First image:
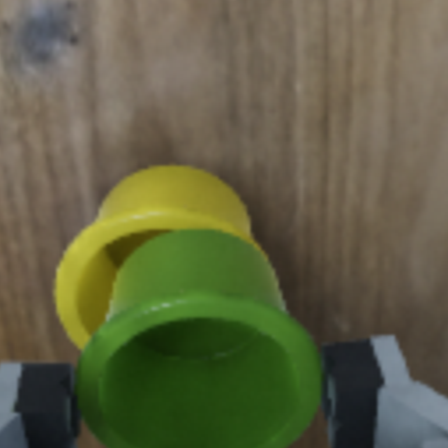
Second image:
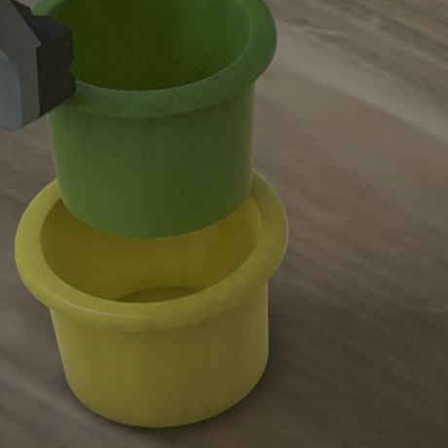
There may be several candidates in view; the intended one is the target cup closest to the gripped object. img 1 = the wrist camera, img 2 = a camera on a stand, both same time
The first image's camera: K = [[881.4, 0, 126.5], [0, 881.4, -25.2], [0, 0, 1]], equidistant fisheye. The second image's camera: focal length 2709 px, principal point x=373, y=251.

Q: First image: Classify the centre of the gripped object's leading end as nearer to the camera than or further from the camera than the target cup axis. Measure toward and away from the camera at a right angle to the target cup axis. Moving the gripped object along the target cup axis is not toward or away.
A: nearer
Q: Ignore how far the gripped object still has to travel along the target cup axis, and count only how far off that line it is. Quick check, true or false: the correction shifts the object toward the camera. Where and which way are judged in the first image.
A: False
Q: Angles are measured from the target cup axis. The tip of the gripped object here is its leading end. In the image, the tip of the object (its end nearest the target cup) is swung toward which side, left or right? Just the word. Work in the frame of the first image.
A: left
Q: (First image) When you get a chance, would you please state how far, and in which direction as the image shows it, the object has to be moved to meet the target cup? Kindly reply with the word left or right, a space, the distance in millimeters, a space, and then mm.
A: left 7.2 mm
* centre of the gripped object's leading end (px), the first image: x=195, y=296
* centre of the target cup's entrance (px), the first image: x=164, y=305
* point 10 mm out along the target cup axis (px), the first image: x=161, y=330
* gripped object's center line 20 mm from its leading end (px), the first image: x=197, y=348
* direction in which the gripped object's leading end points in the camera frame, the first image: [0.05, -0.25, 0.97]
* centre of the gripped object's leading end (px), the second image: x=155, y=181
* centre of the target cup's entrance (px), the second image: x=150, y=227
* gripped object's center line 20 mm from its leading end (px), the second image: x=150, y=100
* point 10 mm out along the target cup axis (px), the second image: x=145, y=189
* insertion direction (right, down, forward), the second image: [0.04, 0.76, 0.65]
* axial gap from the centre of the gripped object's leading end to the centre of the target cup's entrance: 4.0 mm
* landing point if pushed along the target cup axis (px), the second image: x=157, y=197
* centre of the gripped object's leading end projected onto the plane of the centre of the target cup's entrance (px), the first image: x=196, y=286
